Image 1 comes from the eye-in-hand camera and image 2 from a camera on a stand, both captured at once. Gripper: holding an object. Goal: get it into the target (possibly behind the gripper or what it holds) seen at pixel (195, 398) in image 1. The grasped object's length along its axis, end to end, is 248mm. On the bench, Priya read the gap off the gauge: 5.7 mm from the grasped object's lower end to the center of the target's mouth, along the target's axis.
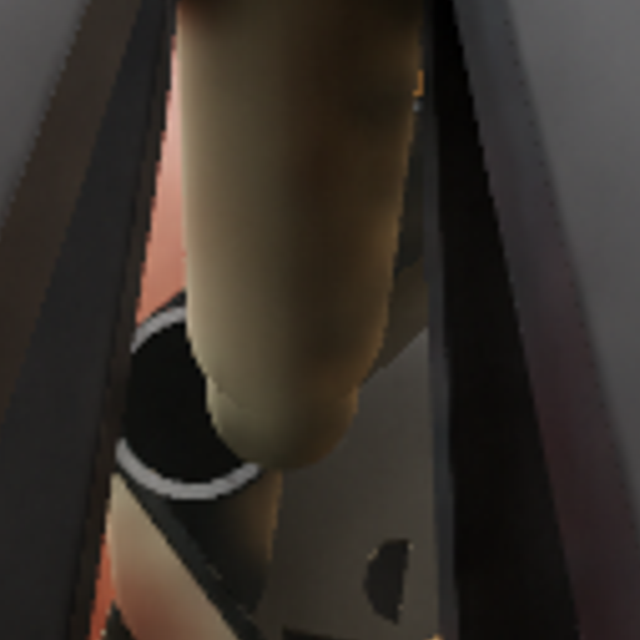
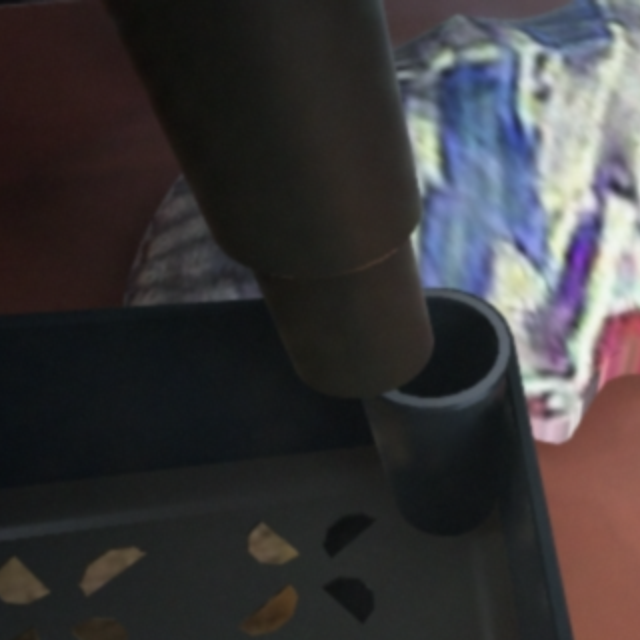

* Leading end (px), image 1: (282, 389)
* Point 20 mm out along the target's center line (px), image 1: (198, 281)
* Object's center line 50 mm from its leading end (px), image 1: (296, 115)
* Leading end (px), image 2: (365, 350)
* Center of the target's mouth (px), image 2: (432, 345)
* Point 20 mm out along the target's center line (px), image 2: (416, 209)
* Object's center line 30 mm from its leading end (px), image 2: (272, 66)
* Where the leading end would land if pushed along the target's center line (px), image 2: (373, 383)
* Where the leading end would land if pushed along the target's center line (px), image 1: (280, 421)

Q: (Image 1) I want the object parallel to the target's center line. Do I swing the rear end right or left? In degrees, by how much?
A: Right, 1 degree

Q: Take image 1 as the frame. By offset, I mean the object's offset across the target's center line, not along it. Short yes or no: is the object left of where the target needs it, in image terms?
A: No

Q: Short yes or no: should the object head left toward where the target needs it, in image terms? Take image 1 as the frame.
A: Yes

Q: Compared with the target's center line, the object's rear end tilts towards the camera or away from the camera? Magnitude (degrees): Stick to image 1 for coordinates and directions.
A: Towards, 6 degrees

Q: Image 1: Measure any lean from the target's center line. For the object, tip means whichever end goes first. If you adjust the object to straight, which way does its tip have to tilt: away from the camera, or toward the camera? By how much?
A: Toward the camera, 6 degrees

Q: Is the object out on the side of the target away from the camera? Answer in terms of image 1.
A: No

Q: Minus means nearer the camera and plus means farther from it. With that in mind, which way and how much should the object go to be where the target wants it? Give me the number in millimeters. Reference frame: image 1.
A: +1.8 mm
